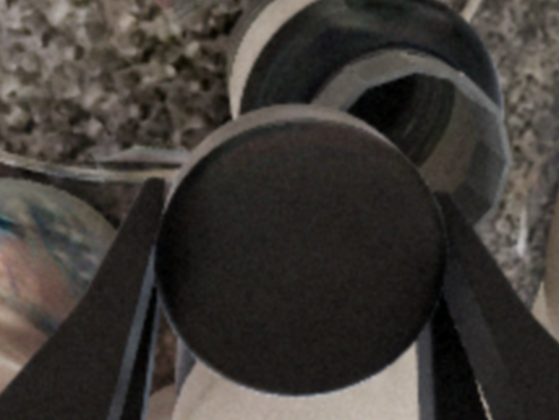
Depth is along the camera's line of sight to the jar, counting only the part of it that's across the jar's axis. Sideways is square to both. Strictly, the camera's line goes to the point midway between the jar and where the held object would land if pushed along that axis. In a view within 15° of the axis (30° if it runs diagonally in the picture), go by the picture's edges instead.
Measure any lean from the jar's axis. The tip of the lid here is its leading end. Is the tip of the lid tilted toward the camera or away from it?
away
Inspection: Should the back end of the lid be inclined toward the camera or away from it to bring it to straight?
The back end should be inclined 6° away from the camera.
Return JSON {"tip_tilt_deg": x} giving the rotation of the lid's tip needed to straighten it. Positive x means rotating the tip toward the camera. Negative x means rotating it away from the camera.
{"tip_tilt_deg": 6}
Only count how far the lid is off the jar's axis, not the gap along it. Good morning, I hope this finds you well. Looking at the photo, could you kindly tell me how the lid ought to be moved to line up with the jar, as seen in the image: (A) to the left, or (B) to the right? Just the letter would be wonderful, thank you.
B
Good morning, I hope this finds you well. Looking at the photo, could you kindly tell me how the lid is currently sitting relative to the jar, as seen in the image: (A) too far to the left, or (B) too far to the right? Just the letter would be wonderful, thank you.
A
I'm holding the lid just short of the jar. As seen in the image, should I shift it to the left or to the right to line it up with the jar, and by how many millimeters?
To the right, 25.3 mm
